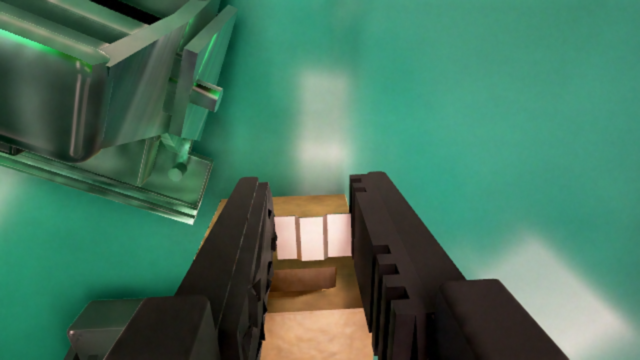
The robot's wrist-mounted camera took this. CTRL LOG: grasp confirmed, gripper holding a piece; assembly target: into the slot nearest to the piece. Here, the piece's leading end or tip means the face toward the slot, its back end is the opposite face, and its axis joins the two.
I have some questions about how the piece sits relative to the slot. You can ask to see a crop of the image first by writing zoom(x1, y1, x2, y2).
zoom(170, 60, 470, 360)
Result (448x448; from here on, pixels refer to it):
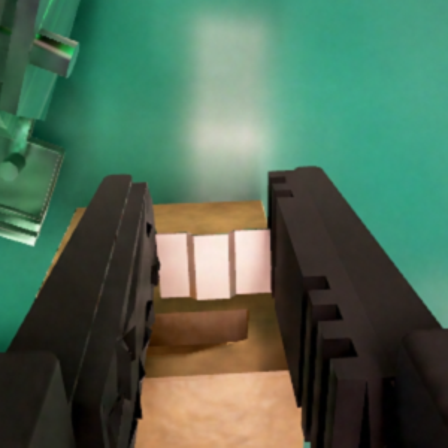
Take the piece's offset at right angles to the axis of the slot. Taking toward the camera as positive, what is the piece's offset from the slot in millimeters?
-3 mm
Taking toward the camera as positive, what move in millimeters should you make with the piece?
3 mm
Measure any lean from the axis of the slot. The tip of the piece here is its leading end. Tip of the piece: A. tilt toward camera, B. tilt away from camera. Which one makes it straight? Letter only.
B
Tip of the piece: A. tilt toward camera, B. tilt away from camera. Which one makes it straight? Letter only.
B
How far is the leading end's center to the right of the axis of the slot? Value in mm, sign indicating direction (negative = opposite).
+7
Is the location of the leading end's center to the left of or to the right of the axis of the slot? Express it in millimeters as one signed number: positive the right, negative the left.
+7
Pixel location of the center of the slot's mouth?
(170, 333)
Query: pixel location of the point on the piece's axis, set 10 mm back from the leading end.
(216, 230)
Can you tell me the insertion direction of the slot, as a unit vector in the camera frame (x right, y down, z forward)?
[0.02, 0.91, 0.41]
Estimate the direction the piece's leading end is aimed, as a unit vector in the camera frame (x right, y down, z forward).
[0.03, 0.92, 0.38]
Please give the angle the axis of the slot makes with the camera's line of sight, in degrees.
49.3°
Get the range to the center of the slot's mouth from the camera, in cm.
7.5 cm
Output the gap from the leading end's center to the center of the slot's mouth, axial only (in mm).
4 mm
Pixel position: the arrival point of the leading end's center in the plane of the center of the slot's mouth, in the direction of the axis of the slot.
(218, 316)
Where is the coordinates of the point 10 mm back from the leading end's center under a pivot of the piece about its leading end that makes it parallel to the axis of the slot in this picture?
(216, 232)
